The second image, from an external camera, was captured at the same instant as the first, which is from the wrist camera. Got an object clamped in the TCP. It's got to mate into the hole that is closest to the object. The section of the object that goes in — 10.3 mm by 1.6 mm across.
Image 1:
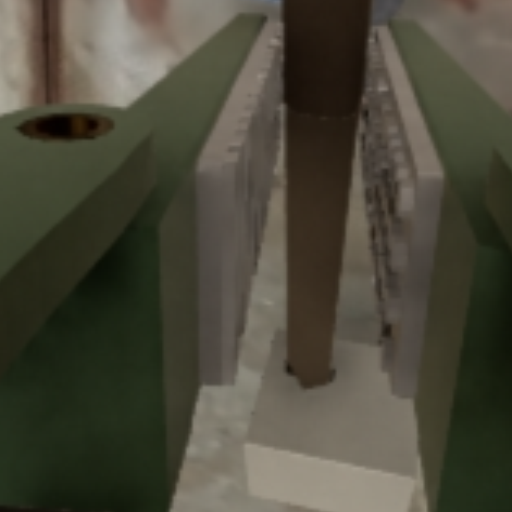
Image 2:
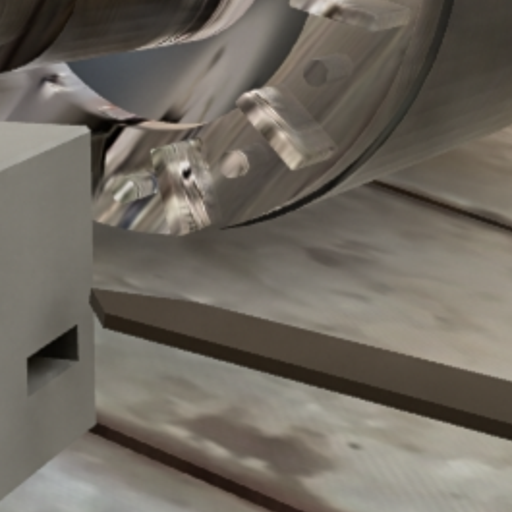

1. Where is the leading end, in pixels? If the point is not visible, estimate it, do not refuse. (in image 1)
(306, 388)
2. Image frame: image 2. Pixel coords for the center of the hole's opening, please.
(53, 359)
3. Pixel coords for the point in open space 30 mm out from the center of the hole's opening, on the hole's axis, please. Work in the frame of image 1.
(310, 300)
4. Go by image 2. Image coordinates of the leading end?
(86, 297)
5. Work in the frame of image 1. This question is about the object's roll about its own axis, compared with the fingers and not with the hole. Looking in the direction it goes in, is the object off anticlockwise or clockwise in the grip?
clockwise
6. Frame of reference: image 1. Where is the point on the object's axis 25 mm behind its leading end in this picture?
(310, 315)
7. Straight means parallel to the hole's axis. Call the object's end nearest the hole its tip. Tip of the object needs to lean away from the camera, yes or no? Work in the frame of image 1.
Yes
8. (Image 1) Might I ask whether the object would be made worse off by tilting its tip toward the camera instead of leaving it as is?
Yes
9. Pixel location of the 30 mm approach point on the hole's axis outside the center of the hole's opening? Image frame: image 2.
(339, 390)
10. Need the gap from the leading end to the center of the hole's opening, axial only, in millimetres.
4.2
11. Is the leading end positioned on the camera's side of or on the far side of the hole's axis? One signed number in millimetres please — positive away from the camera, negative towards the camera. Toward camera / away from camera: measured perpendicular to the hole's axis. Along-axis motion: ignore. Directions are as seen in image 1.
-7.2
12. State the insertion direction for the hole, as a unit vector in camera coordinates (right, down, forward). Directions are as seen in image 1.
[0.02, 0.66, 0.75]
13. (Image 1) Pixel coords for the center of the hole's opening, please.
(309, 370)
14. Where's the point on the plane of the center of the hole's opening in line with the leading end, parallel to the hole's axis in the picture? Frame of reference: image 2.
(48, 293)
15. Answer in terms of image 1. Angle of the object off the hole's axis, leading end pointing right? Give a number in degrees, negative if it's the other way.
-1
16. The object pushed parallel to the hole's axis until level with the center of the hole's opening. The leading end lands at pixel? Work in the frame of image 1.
(306, 397)
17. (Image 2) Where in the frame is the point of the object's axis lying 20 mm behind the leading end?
(277, 347)
